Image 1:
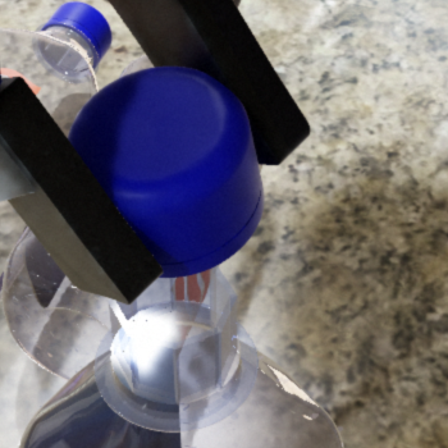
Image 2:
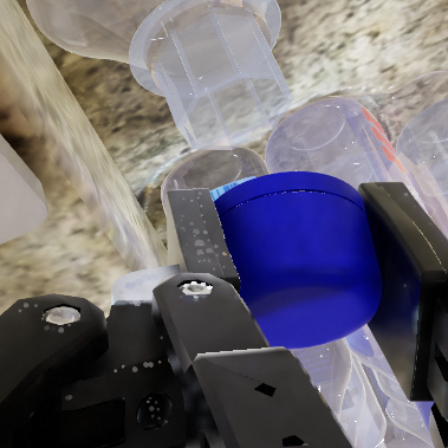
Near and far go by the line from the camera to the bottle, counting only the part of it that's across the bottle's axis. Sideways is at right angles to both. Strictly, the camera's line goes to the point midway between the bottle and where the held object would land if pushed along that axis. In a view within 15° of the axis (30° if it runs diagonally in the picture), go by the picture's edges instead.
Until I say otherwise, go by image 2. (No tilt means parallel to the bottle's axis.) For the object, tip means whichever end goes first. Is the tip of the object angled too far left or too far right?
Too far right
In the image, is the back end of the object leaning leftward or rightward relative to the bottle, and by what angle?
Leftward, 11.2°
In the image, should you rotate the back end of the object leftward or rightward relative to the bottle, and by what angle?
Rightward, 11.2°
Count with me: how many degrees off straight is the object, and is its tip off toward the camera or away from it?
5.7 degrees, away from the camera.
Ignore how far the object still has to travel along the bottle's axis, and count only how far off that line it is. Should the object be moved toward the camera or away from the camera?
toward the camera
